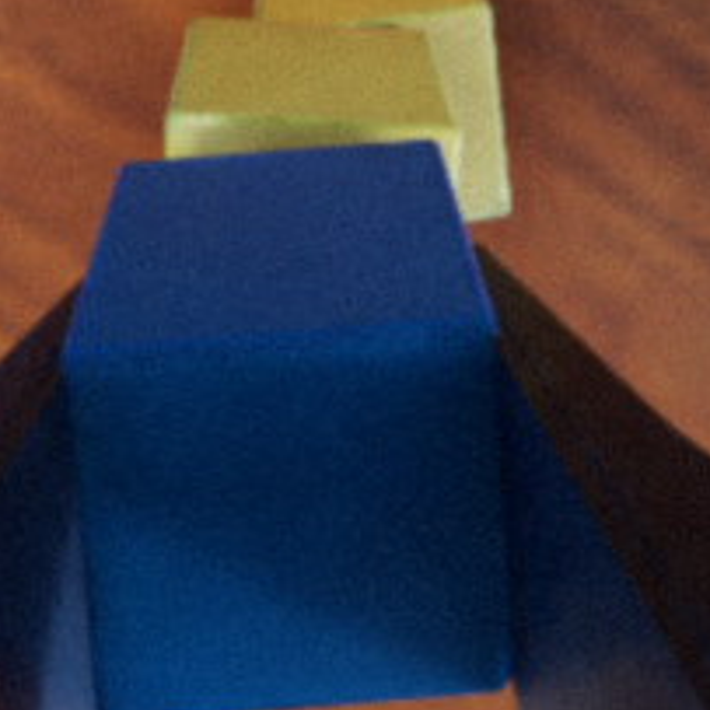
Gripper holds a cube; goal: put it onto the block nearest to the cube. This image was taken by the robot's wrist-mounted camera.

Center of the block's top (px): (308, 263)
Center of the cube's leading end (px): (290, 297)
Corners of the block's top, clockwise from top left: (163, 114), (464, 122), (443, 403), (159, 399)
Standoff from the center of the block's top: 8.7 mm
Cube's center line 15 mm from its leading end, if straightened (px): (291, 404)
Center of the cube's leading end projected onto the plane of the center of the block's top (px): (289, 247)

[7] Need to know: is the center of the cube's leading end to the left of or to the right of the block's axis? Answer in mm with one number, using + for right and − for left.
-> -1.8

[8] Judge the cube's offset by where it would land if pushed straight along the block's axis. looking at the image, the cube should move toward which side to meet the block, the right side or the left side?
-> the right side

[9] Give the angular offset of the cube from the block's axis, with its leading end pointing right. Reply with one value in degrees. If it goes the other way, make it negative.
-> 0

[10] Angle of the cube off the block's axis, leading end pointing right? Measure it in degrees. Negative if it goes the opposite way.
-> 0

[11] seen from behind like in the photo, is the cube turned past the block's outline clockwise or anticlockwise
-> anticlockwise

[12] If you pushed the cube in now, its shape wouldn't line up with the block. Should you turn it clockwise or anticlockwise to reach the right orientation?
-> Turn it clockwise.

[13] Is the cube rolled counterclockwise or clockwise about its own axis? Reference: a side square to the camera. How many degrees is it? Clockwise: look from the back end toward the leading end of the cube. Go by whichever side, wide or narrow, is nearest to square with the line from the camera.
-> 3° counterclockwise

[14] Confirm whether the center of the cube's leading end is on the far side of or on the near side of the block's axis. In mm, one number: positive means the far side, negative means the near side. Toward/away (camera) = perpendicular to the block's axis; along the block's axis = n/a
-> -1.8

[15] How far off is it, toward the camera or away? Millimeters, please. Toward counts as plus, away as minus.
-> +1.8 mm
